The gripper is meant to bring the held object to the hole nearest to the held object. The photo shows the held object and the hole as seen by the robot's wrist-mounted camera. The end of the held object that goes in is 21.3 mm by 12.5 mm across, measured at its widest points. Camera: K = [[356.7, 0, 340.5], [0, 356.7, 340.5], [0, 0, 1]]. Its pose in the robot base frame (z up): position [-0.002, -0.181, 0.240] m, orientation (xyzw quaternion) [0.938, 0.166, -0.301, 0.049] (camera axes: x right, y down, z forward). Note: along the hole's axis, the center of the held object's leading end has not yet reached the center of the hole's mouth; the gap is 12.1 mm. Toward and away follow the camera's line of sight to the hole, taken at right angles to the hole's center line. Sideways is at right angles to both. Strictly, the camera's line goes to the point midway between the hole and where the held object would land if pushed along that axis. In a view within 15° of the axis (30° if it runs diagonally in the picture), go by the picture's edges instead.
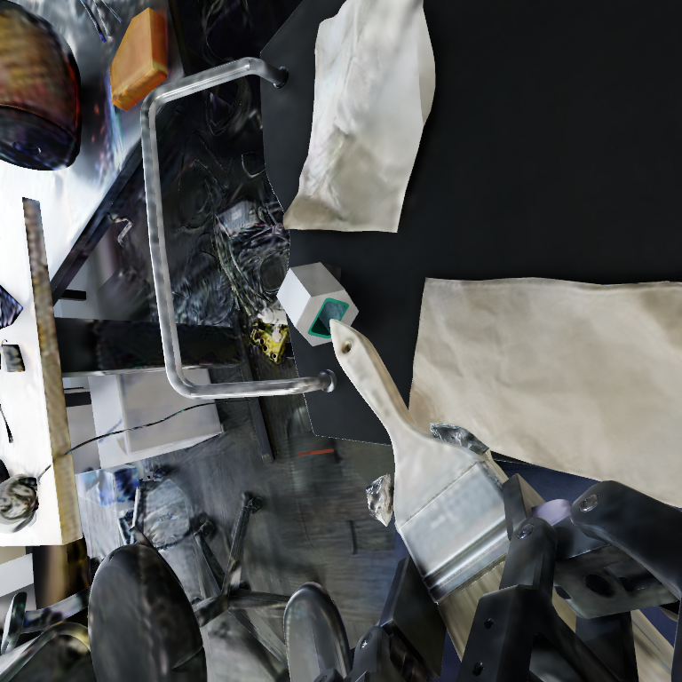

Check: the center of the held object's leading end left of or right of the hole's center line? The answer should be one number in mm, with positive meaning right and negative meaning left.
3.0
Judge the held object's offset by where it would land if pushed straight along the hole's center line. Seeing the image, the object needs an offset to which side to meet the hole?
The left
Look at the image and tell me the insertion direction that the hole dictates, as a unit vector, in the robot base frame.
[-0.90, 0.29, -0.32]
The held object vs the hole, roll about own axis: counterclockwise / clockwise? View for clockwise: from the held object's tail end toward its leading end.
clockwise
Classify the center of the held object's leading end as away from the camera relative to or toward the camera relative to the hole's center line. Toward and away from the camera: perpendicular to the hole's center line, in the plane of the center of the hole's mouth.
toward
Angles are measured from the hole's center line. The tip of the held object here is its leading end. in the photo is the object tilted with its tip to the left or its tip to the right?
right
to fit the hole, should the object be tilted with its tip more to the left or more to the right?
left
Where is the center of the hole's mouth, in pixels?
(328, 319)
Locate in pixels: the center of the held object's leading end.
(336, 322)
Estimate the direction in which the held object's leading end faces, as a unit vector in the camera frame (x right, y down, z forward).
[-0.38, -0.61, 0.69]
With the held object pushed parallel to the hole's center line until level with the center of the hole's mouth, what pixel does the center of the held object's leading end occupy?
(329, 312)
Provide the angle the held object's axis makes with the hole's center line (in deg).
3 degrees
